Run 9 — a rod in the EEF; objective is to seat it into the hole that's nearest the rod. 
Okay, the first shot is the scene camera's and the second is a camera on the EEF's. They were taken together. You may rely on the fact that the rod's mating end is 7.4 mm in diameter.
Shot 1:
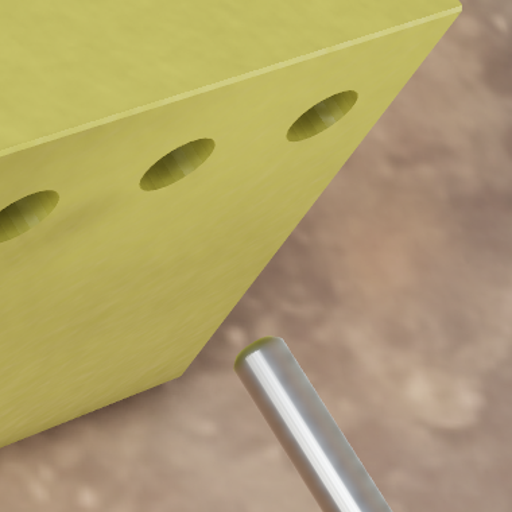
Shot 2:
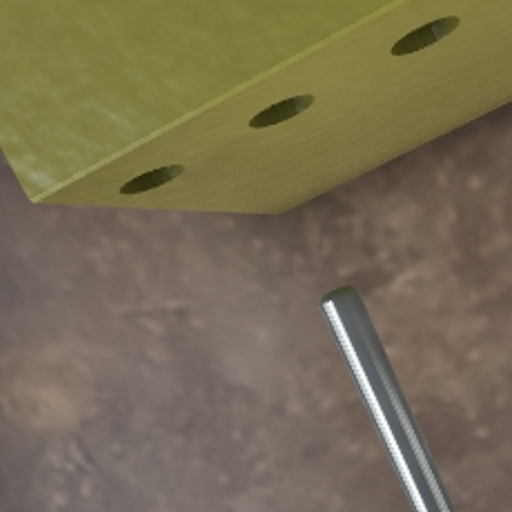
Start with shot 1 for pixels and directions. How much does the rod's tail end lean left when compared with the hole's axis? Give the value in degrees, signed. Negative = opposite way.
0
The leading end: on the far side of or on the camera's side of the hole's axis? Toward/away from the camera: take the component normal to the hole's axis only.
Camera's side
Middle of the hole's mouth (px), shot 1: x=177, y=164
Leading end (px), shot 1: x=253, y=347
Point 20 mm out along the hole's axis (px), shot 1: x=255, y=289
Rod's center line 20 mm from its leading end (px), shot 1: x=337, y=479
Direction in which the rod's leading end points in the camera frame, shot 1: [-0.51, -0.81, 0.30]
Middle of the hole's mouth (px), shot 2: x=282, y=111
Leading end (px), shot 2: x=335, y=290
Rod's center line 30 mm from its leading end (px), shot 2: x=408, y=451
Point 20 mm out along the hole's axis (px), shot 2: x=337, y=239
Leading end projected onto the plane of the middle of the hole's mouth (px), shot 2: x=262, y=124
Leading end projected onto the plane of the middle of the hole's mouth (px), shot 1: x=147, y=178
